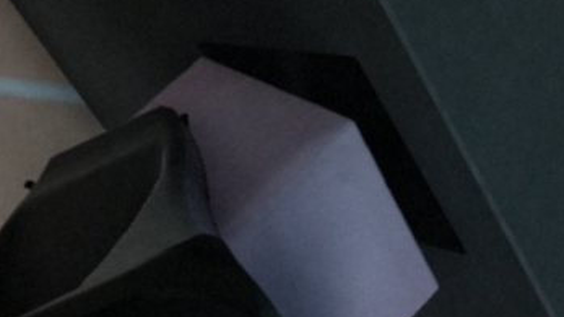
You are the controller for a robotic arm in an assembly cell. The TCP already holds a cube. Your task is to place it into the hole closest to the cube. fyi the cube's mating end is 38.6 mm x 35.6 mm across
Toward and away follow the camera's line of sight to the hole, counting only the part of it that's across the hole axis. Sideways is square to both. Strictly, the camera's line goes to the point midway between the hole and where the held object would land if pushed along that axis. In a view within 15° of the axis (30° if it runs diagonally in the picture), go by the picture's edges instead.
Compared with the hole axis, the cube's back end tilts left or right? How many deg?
left, 1°
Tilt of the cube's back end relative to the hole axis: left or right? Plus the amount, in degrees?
left, 1°
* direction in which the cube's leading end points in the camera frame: [0.66, -0.67, 0.35]
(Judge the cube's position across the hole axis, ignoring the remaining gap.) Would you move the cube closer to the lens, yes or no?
Yes
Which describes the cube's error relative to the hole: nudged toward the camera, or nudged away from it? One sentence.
It's nudged away from the camera.
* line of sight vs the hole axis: 66°
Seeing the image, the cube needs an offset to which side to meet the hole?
The left
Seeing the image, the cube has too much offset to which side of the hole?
The right
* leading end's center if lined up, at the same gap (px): [317, 155]
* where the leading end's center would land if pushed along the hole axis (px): [330, 158]
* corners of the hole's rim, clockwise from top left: [193, 41], [355, 55], [468, 255], [305, 213]
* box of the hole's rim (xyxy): [193, 41, 468, 255]
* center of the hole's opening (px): [326, 145]
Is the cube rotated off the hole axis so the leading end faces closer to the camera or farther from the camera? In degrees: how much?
closer, 4°
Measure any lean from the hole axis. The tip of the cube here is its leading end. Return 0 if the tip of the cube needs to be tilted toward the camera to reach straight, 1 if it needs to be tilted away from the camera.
1
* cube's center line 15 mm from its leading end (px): [253, 233]
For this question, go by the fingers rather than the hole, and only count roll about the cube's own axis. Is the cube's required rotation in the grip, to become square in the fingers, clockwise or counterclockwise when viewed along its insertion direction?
Counterclockwise
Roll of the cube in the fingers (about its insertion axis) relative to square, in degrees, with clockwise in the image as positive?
5°
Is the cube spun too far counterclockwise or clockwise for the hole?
Clockwise
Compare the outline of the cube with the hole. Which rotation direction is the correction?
Counterclockwise
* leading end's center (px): [321, 167]
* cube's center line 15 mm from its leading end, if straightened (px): [256, 234]
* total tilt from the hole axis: 4°
